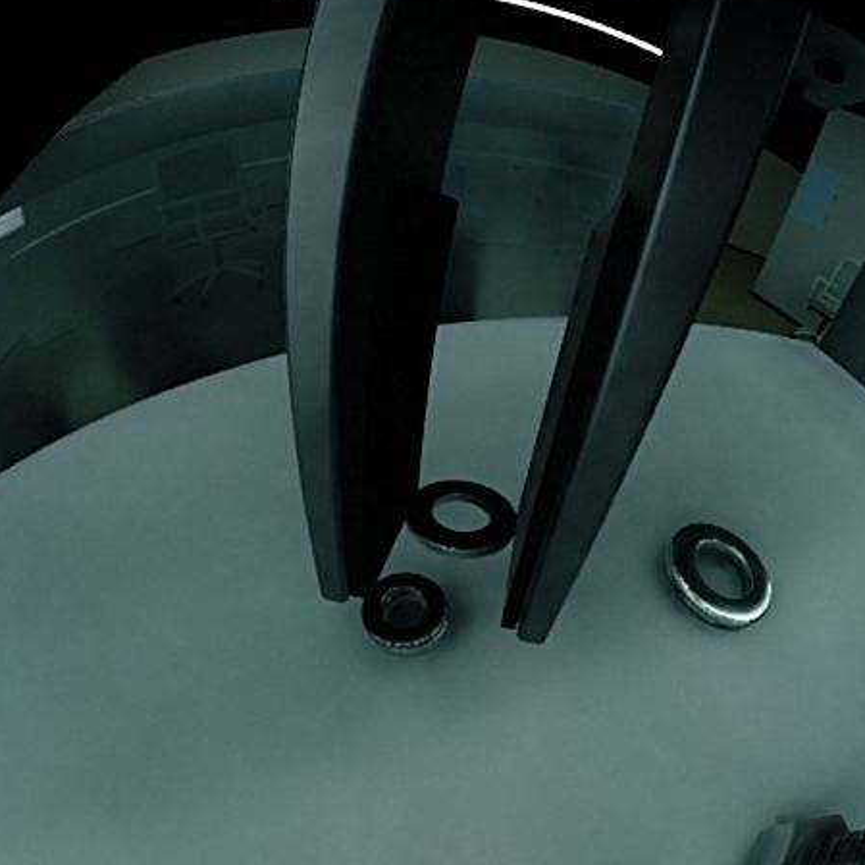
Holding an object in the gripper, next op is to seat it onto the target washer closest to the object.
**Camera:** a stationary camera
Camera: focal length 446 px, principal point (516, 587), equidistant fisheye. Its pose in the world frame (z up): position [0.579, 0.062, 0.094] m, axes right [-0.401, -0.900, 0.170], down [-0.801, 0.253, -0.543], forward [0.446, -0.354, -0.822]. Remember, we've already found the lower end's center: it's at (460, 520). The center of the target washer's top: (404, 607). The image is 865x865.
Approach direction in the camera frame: [-0.17, 0.54, 0.82]
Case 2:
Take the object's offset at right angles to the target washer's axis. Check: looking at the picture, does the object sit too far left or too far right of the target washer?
Too far right
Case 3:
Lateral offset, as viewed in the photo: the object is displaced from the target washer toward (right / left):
Right
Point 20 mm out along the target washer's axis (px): (400, 553)
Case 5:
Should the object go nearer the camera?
Yes
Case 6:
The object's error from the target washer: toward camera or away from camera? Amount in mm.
Away from camera, 1.8 mm.
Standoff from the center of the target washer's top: 27.7 mm
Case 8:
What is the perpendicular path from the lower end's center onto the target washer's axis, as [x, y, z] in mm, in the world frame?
[1.8, 10.9, 0.0]
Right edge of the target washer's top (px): (447, 607)
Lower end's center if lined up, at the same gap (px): (398, 526)
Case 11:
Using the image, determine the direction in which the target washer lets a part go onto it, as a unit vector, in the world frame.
[0.00, 0.00, -1.00]
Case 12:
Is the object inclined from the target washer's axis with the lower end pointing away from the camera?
No
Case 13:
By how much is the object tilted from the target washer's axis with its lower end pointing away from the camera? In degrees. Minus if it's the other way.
-9
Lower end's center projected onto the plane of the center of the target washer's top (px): (452, 601)
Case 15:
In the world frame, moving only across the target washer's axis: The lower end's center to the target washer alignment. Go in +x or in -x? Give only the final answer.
+x
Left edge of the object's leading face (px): (405, 517)
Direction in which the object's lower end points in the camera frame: [-0.20, 0.66, 0.72]
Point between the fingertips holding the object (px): (450, 552)
